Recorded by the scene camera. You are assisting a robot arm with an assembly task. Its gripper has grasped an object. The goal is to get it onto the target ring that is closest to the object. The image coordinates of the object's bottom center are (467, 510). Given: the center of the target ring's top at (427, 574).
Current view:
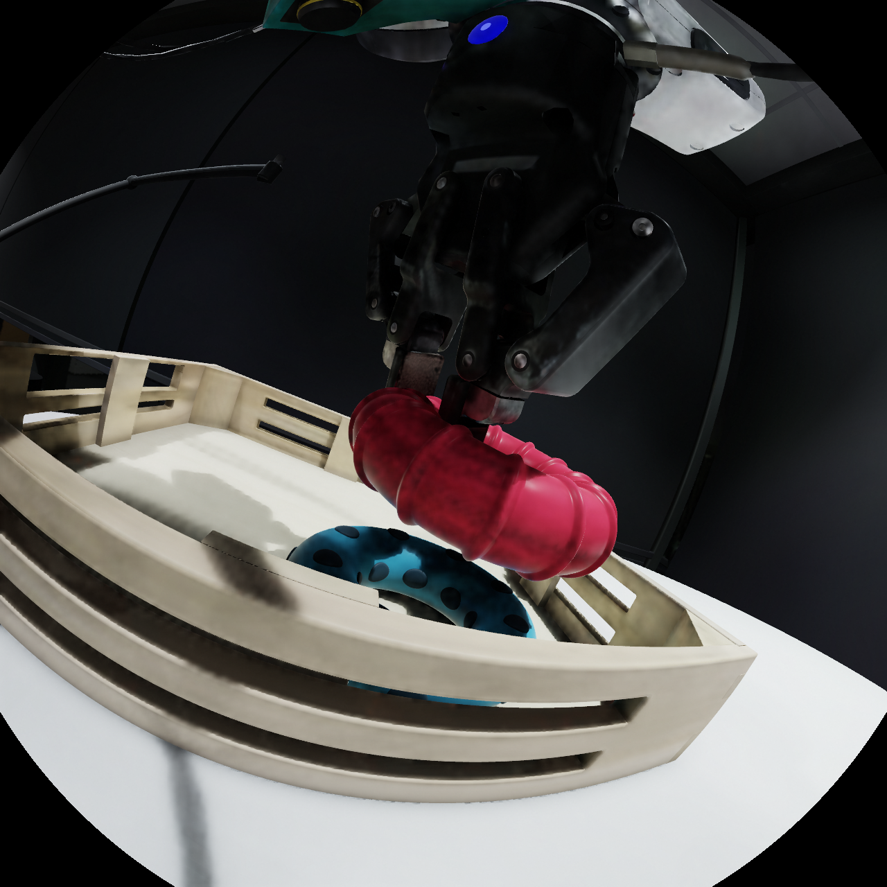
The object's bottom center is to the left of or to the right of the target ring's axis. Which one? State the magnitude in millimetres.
right, 3.8 mm
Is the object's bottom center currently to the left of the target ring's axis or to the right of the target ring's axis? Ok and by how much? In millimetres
right, 3.8 mm
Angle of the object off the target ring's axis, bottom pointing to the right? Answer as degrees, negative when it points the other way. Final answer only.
-4
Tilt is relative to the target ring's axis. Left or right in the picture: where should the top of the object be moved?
Left
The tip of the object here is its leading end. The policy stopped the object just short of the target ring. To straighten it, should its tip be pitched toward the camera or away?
Its tip should be pitched toward the camera.
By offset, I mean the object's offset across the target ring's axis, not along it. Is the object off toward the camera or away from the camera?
away from the camera
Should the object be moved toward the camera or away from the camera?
toward the camera
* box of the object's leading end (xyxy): [358, 455, 568, 583]
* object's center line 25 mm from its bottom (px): (501, 446)
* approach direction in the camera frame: [-0.38, 0.92, 0.07]
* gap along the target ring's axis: 26.9 mm
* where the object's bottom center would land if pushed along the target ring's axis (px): (438, 575)
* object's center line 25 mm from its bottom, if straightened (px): (496, 443)
